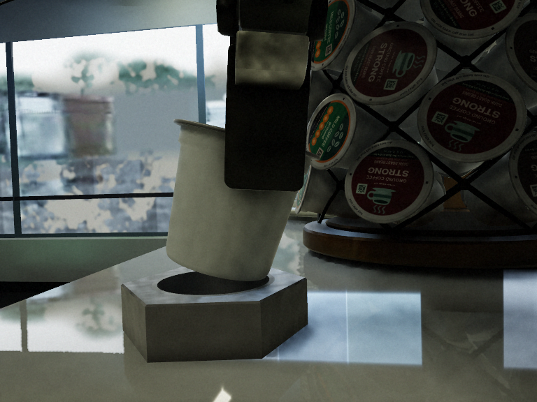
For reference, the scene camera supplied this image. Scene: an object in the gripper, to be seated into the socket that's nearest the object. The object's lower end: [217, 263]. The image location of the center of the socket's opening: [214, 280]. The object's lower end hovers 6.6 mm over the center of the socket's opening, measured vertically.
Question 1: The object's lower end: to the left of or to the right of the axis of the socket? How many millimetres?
Right, 1.2 mm
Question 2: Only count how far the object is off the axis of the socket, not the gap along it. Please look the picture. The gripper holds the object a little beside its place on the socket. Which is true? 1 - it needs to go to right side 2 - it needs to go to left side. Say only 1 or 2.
2
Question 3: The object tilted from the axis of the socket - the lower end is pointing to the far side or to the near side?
Far side
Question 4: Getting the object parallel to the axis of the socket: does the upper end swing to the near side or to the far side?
Far side
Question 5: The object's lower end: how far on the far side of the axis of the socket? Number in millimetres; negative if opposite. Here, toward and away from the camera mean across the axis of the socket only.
-3.5
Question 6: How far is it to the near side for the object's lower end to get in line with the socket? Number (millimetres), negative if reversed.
-3.5
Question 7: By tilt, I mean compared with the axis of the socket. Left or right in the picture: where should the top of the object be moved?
Left
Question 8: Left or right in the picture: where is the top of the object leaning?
Right
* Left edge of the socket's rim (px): [157, 283]
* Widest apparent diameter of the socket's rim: 112 px
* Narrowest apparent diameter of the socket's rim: 25 px
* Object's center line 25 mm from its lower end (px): [234, 194]
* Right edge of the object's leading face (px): [267, 274]
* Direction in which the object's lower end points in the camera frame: [-0.25, 0.97, 0.08]
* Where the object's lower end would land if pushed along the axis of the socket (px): [217, 282]
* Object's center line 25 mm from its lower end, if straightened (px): [214, 192]
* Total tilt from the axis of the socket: 16 degrees
